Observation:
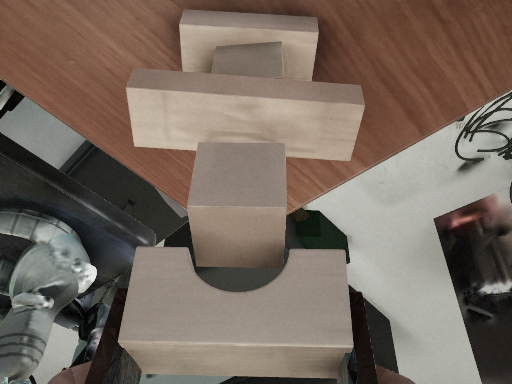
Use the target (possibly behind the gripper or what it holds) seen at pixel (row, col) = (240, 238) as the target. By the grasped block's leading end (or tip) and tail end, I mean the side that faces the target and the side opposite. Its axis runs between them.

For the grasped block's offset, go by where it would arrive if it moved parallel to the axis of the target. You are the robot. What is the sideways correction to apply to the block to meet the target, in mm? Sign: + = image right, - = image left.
-1.9 mm
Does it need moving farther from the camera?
No.
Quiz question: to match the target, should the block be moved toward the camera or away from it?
Toward it
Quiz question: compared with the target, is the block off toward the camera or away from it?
Away from it
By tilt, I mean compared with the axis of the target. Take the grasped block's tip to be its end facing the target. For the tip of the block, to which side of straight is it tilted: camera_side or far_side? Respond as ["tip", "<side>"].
["tip", "camera_side"]
